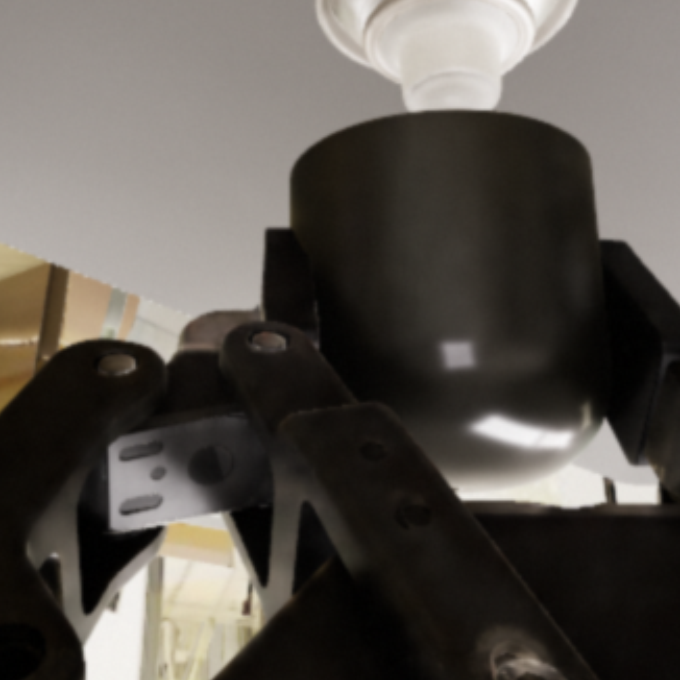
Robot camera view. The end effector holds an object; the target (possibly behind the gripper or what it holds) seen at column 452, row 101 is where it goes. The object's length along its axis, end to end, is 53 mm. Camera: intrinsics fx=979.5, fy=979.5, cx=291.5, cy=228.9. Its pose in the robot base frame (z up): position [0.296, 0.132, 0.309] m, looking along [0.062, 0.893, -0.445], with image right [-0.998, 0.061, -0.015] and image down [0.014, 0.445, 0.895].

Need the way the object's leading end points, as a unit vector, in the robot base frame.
[0.00, -0.09, -1.00]
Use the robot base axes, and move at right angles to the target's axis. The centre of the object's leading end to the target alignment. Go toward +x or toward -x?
-x
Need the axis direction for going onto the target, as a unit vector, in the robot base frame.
[0.00, 0.00, -1.00]
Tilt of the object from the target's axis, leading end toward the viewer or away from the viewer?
toward
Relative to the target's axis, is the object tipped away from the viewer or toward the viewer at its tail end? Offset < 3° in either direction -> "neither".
away
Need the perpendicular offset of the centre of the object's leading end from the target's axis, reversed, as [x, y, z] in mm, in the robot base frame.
[-3.5, -0.1, 0.0]
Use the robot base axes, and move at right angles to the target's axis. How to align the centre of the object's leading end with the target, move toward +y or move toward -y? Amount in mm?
0.1 mm -y
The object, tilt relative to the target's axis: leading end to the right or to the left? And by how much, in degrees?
1° right
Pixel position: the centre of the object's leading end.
(437, 179)
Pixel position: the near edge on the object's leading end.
(431, 109)
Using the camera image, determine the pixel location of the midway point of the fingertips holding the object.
(434, 275)
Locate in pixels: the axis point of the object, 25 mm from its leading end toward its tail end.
(444, 316)
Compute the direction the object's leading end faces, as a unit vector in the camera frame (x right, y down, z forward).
[0.01, -0.93, 0.37]
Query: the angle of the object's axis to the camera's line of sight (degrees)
66
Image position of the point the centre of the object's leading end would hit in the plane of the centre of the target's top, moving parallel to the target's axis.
(433, 101)
